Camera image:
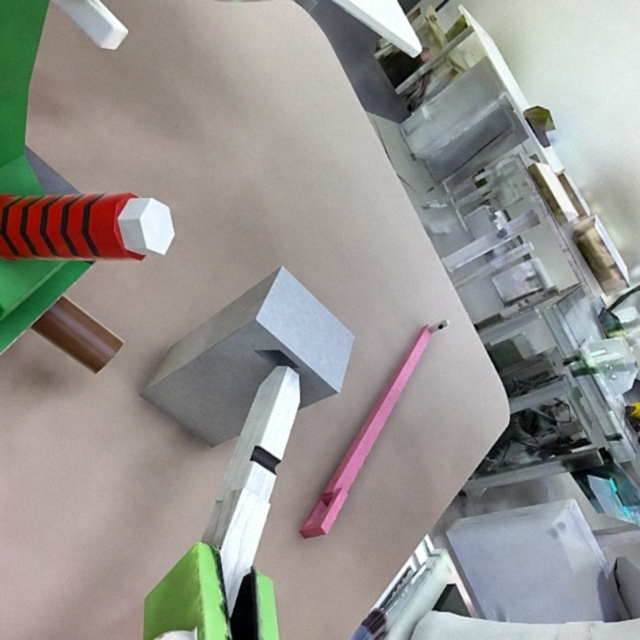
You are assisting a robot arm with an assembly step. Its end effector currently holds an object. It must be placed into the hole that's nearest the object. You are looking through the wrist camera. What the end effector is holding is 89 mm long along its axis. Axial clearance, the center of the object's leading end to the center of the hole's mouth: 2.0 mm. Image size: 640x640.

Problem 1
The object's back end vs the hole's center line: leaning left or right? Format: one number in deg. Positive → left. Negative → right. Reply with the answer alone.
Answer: -1
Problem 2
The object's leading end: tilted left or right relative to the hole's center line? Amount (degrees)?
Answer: 1 degree left
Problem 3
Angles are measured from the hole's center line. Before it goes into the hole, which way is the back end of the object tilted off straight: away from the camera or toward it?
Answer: The back end is tilted 3° away from the camera.
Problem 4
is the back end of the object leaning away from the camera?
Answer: yes
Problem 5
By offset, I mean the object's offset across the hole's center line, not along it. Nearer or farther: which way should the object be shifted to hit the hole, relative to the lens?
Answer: Nearer
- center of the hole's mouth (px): (277, 359)
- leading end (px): (288, 370)
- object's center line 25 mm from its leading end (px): (270, 421)
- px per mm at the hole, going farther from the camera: 1.6
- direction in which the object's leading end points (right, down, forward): [0.23, -0.70, 0.68]
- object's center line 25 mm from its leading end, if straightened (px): (269, 418)
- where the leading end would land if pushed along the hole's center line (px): (289, 366)
